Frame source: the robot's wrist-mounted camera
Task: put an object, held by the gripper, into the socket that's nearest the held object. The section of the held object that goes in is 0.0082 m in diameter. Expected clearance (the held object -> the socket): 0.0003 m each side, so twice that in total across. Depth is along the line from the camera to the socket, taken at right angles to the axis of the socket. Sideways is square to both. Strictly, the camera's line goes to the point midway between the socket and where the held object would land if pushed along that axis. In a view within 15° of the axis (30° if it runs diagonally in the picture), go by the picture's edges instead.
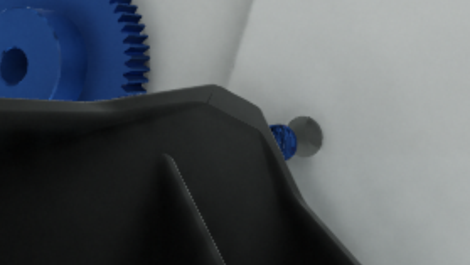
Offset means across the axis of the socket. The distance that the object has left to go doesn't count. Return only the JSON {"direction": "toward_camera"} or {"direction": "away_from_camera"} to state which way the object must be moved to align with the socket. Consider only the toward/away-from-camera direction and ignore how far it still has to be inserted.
{"direction": "toward_camera"}
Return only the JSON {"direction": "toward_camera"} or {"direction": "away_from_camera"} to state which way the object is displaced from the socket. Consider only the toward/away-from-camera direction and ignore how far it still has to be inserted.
{"direction": "away_from_camera"}
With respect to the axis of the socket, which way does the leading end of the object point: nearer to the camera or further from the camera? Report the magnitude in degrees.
Can't tell exactly from this view: somewhere between 30 degrees nearer and 2 degrees further. I'd look again from closer, or from another side.
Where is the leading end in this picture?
(281, 142)
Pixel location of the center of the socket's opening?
(303, 136)
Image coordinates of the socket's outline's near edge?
(321, 130)
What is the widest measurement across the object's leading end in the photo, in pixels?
38 px
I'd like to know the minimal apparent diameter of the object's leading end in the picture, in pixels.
32 px
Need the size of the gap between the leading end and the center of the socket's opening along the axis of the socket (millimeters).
5.0 mm
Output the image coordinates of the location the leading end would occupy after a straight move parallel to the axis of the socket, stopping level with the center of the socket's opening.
(289, 139)
